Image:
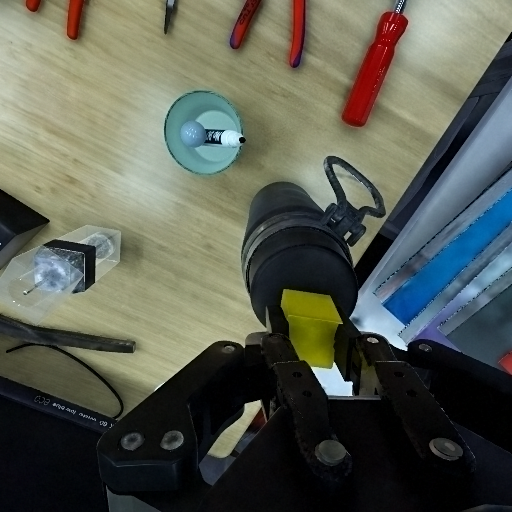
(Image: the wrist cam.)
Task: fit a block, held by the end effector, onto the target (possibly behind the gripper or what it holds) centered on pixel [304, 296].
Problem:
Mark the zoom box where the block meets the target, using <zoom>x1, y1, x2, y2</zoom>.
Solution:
<zoom>200, 190, 410, 400</zoom>
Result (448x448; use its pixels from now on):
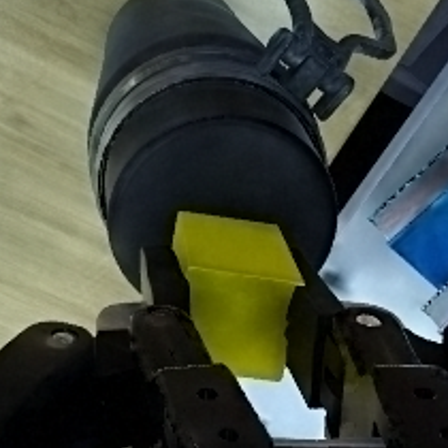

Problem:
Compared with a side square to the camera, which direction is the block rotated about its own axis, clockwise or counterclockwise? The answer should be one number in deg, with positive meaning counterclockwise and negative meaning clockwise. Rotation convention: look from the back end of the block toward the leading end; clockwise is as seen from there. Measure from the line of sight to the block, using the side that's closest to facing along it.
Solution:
-22

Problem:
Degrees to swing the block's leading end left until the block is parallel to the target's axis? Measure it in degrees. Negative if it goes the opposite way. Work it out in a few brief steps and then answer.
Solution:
Leading end at (219, 261)
20 mm back along its center line: (229, 305)
If it were straight, that would be at (230, 305)
The difference has a component of 0.3 px left
At about 4.29 px/mm, that's 0.3 / 4.29 = 0.1 mm
Its back end leans asin(0.1 / 20) = 0° that way
So: 0

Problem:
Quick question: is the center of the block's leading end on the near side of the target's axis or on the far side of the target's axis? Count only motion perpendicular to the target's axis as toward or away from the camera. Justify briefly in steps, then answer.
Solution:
Leading end at (219, 261), target at (223, 228)
Gap along the axis ≈ 9.9 mm
Pushed straight on, it lands at (214, 243)
Its miss has a component of 13.4 px to the far side
Scale that way ≈ 3.24 px/mm
Offset = 13.4 / 3.24 = 4.1 mm
So: Far side

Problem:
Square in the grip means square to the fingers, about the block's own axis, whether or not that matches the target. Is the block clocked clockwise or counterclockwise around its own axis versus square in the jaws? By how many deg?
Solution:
6° clockwise

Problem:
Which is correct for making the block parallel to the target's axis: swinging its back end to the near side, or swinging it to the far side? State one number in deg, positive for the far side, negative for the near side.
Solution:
0

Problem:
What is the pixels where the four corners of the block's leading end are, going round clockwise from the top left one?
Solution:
(177, 209), (279, 221), (258, 311), (162, 300)

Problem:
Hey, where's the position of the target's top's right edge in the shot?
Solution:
(335, 199)

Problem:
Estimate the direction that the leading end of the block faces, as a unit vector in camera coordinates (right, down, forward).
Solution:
[0.02, -0.34, 0.94]
